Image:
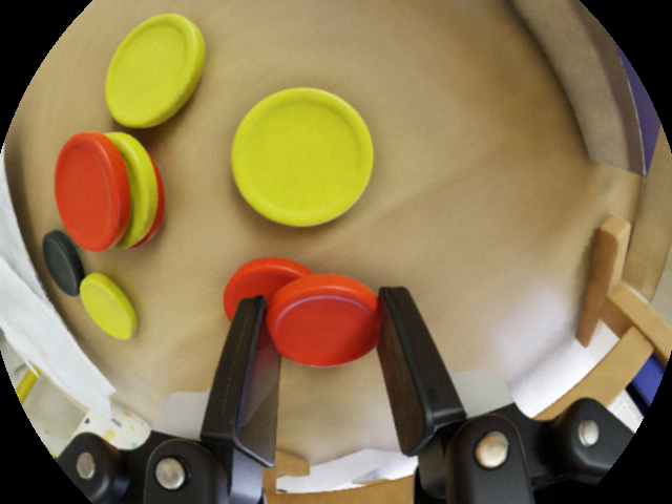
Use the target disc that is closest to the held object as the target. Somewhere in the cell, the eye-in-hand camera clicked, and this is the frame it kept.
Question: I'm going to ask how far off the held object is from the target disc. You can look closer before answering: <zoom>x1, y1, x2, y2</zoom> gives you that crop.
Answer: <zoom>90, 134, 460, 504</zoom>
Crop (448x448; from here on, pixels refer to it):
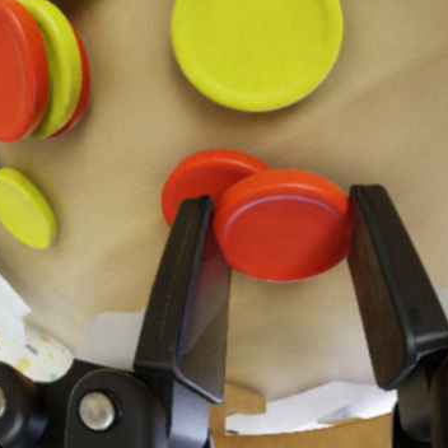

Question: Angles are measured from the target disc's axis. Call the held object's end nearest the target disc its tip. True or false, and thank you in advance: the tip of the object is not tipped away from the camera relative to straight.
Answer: True

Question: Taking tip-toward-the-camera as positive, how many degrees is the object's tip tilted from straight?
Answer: 3 degrees

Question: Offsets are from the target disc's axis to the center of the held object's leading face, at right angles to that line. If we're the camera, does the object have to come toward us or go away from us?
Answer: away from us

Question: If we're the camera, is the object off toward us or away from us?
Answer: toward us
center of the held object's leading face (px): [284, 224]
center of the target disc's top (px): [222, 217]
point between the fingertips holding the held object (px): [283, 221]
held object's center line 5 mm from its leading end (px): [284, 241]
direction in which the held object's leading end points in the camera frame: [-0.07, -0.49, 0.87]
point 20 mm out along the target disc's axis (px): [209, 285]
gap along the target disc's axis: 0.0031 m
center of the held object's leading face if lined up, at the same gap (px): [221, 226]
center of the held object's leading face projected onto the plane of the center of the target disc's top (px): [283, 215]
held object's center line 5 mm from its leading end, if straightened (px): [284, 240]
